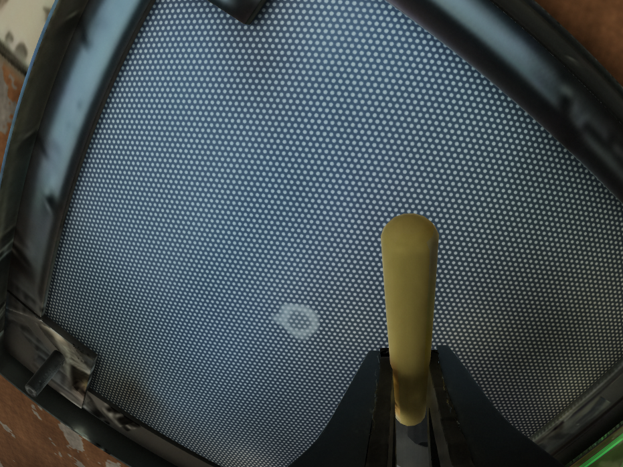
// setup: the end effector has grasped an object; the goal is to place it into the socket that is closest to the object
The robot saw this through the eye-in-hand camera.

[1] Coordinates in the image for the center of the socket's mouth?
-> (428, 425)
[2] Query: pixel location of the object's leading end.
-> (410, 414)
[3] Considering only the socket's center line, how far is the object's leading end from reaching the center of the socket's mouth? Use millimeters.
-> 5.9 mm
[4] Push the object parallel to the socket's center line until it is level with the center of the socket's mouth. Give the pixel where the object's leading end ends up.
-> (410, 424)
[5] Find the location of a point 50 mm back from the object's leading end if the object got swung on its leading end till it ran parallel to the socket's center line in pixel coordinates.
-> (404, 271)
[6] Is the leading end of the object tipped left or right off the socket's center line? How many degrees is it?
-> Left, 1 degree
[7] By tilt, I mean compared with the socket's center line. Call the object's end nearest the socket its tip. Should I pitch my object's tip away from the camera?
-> No.
